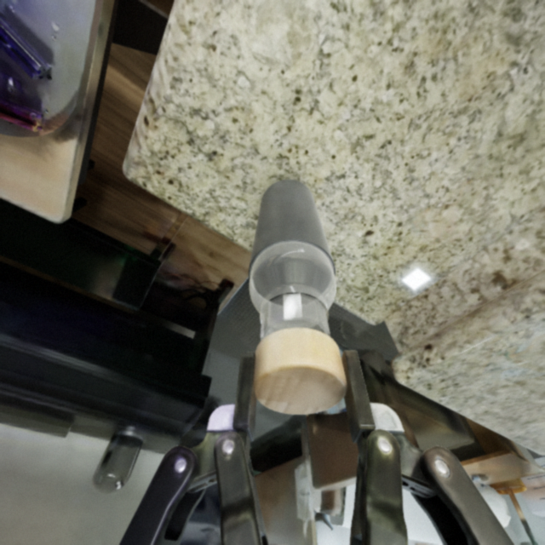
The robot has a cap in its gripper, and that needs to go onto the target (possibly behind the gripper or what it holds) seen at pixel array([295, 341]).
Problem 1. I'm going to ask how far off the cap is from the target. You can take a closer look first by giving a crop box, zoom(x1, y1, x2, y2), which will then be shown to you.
zoom(220, 290, 360, 430)
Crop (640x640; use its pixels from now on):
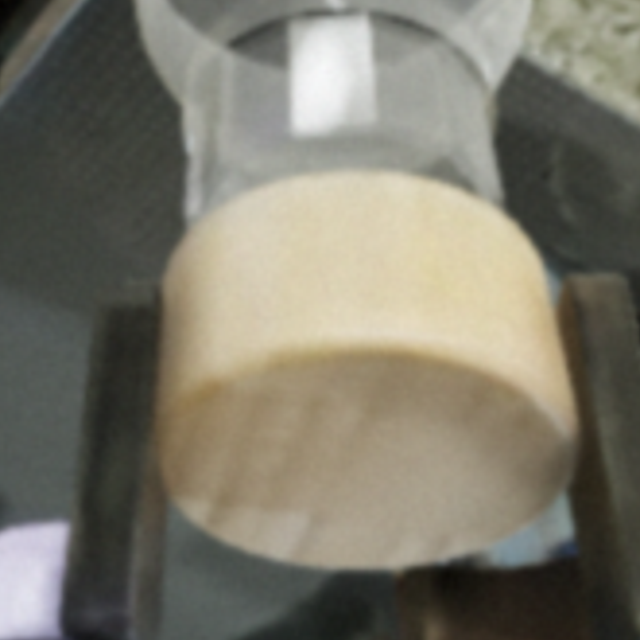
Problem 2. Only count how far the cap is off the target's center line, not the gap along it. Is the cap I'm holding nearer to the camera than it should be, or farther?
It's farther than it should be.
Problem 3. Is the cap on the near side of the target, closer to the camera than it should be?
No
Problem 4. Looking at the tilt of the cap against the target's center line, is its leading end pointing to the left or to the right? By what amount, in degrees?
0°
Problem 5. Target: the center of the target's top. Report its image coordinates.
(344, 233)
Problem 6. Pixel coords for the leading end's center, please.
(351, 296)
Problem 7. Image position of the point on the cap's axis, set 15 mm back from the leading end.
(358, 404)
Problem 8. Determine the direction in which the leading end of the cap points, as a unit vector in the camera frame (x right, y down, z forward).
[0.02, -0.58, 0.81]
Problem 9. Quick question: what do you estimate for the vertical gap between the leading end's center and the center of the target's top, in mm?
8.1
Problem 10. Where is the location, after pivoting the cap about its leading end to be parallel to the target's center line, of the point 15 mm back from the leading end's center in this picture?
(358, 405)
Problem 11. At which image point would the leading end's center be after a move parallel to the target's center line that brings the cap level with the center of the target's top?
(348, 245)
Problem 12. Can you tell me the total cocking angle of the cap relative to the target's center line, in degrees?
1
